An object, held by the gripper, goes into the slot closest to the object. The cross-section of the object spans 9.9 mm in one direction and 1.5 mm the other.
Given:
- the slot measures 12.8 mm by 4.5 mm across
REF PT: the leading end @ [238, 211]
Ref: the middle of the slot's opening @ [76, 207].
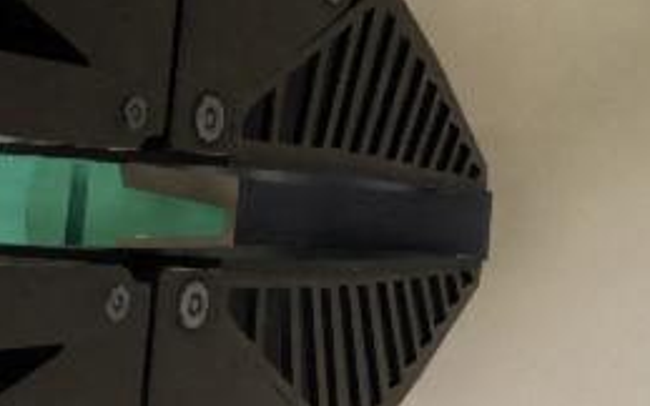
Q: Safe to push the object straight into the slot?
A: Not yet. Swing the object's rear end 6° away from the camera, pivoting on its leading end. Roll it 2° clockwise, as seen from its rear end. Then guide it straight in.
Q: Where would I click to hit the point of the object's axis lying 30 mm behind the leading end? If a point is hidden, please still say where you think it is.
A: [435, 223]
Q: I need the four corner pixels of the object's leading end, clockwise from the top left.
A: [238, 177], [243, 177], [238, 245], [232, 245]
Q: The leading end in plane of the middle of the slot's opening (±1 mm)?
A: No
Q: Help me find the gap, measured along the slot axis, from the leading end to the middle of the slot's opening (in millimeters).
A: 24 mm
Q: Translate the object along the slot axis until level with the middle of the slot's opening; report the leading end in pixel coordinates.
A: [75, 203]
